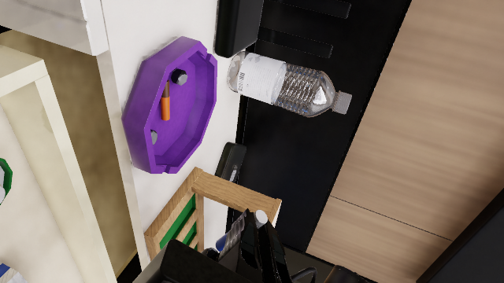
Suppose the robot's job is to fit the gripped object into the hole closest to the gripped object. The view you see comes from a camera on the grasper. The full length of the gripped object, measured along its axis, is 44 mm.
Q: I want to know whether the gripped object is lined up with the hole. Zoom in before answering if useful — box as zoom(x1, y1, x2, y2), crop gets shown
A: zoom(170, 183, 270, 283)
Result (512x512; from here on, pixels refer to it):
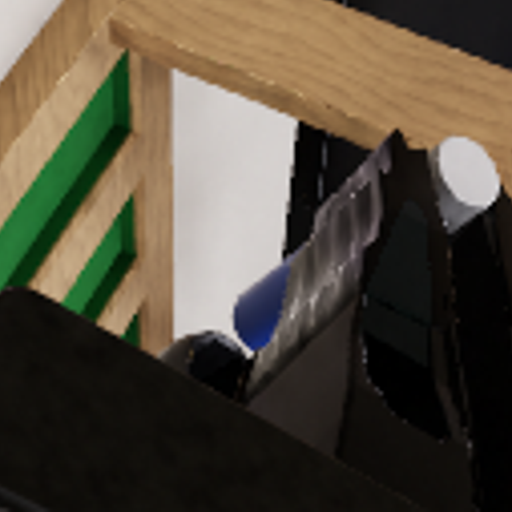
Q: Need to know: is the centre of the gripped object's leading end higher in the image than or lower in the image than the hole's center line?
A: Higher
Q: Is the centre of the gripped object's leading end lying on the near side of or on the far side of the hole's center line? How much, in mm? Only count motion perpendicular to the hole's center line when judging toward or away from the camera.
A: 0.6 mm to the near side
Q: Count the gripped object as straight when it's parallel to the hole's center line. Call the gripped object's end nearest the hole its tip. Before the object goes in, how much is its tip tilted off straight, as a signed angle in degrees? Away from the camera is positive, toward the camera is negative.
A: +9°
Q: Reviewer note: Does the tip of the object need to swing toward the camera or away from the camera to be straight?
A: The tip needs to swing 9° toward the camera.
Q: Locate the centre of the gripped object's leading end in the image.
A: (257, 324)
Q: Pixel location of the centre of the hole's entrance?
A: (222, 375)
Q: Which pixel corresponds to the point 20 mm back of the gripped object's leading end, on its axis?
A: (347, 259)
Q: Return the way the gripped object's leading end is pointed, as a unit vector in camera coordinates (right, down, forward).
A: [-0.60, 0.58, 0.56]
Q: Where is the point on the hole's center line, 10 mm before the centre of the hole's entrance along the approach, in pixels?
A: (272, 342)
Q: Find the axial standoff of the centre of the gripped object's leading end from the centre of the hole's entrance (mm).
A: 10.0
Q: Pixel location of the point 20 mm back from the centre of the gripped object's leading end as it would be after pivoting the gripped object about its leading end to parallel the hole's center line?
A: (363, 251)
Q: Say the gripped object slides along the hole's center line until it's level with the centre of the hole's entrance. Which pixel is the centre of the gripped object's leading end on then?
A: (207, 358)
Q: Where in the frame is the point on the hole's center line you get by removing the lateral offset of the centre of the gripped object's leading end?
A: (272, 342)
